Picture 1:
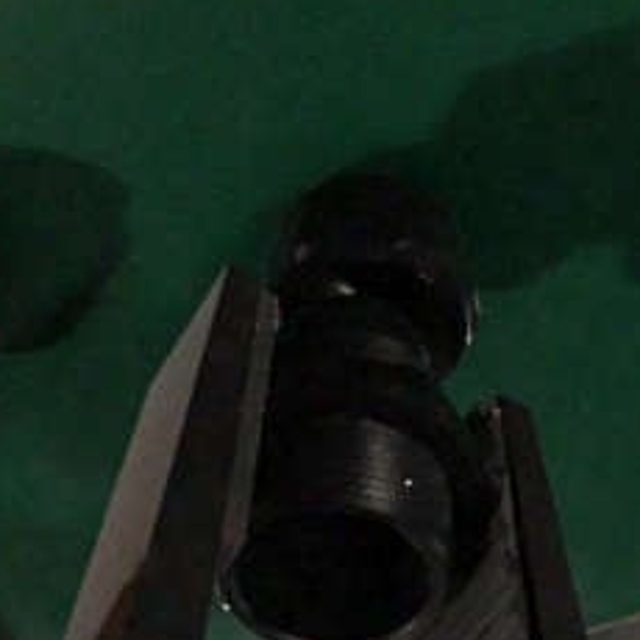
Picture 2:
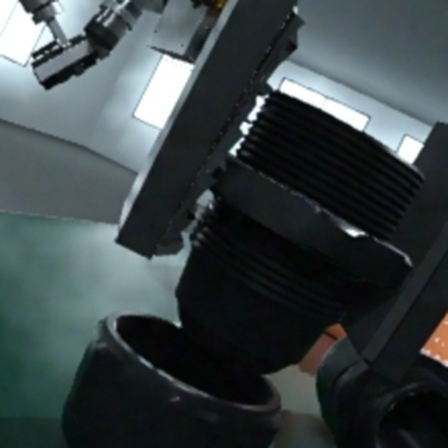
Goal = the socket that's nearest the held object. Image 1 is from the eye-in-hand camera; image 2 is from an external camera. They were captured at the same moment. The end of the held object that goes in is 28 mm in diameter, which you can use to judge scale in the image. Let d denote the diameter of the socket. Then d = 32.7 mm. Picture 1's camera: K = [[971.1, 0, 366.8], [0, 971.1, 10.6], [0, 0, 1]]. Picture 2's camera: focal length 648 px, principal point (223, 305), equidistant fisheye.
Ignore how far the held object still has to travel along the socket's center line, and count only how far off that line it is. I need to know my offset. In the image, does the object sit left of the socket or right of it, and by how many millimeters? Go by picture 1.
Left of it, 2.9 mm
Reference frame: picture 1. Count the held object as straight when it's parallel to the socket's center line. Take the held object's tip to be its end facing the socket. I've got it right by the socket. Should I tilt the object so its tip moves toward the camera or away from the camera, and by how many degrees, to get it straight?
Tip toward the camera, 3.5°
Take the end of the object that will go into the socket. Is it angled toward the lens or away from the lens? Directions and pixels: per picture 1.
Away from the lens
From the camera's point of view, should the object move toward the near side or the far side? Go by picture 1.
Toward the far side.
